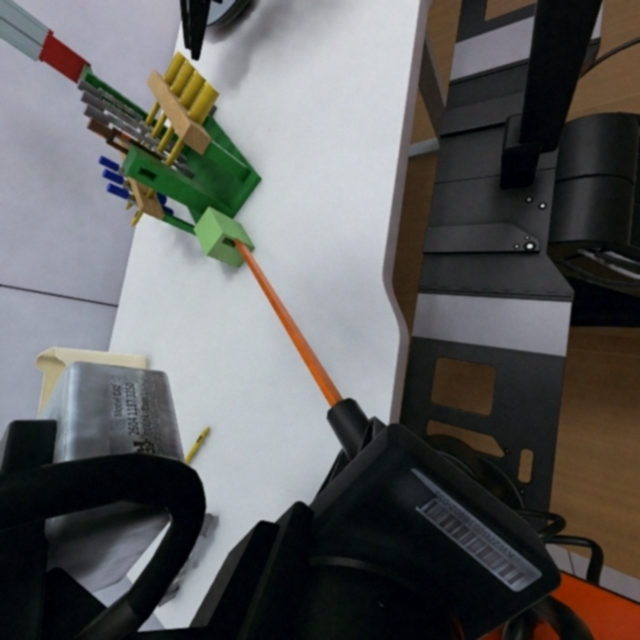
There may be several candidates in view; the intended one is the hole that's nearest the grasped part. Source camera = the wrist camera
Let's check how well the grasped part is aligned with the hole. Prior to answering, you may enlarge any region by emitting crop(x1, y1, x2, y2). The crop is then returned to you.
crop(190, 200, 290, 300)
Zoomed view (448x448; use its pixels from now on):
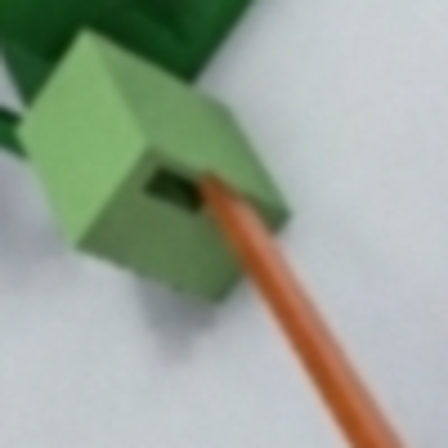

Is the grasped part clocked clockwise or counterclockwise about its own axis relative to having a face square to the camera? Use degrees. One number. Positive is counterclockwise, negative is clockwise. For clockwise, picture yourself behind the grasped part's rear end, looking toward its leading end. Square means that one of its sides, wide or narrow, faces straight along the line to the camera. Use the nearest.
21

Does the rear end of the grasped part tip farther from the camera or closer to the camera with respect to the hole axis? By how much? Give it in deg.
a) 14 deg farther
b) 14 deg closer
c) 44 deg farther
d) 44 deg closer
b
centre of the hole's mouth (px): [178, 191]
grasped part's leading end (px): [212, 175]
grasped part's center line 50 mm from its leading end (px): [263, 258]
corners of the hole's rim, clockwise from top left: [159, 165], [214, 190], [195, 215], [140, 191]
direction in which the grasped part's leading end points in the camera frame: [-0.44, -0.60, 0.67]
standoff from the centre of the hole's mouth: 1.4 mm
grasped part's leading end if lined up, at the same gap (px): [179, 194]
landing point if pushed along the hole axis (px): [210, 172]
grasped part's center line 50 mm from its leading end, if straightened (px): [280, 293]
